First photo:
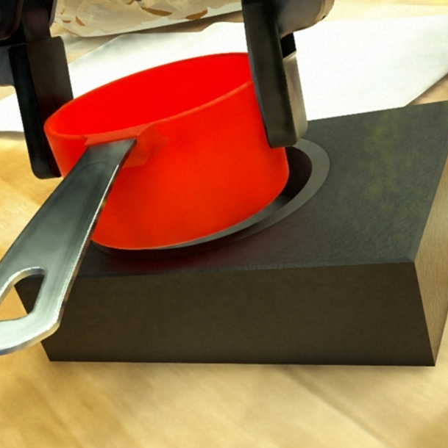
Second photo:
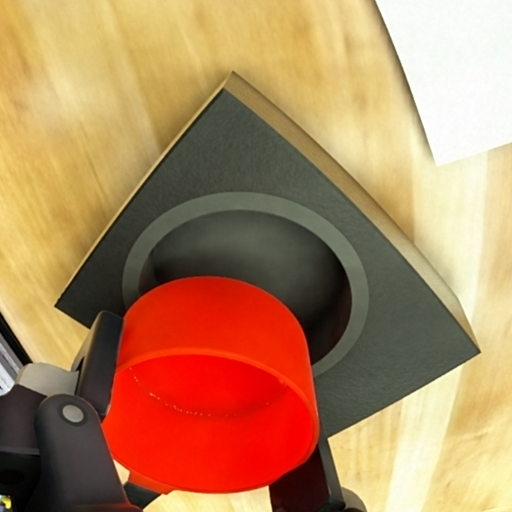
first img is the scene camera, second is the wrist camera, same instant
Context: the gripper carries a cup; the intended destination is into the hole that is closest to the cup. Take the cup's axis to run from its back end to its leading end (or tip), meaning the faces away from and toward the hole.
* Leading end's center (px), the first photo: (185, 201)
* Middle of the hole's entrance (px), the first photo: (205, 191)
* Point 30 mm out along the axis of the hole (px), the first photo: (175, 100)
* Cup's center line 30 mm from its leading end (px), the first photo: (156, 101)
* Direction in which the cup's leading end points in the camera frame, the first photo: [0.28, 0.86, 0.43]
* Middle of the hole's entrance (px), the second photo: (243, 307)
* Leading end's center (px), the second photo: (211, 353)
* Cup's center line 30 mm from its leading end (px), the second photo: (202, 428)
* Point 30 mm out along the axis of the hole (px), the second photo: (234, 381)
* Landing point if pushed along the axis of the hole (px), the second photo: (214, 341)
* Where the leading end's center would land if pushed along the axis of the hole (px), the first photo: (191, 219)
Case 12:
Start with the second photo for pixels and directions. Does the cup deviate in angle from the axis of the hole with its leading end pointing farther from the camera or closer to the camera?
Farther
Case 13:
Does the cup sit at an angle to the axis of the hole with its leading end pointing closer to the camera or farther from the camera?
Farther
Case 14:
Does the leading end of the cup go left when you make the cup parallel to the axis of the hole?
No
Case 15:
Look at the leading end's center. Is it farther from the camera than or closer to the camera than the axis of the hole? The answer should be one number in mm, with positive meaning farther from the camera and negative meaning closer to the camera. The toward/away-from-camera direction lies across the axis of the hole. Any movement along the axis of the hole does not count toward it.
15.6
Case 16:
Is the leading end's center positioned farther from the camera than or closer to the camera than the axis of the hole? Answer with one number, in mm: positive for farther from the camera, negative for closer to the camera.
15.6
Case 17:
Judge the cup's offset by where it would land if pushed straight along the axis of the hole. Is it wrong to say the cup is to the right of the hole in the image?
Yes
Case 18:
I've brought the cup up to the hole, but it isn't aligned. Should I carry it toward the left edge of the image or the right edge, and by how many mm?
The right edge, 7.6 mm
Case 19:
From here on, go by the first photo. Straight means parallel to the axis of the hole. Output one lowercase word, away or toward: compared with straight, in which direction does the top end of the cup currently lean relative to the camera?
away
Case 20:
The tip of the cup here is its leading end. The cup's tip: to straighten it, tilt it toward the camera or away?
Away, by 3°.
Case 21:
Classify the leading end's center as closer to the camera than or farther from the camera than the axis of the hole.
Closer
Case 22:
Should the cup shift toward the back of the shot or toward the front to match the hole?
Toward the back
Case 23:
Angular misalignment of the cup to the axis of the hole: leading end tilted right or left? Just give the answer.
Left
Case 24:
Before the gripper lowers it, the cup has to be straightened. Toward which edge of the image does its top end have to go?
Left
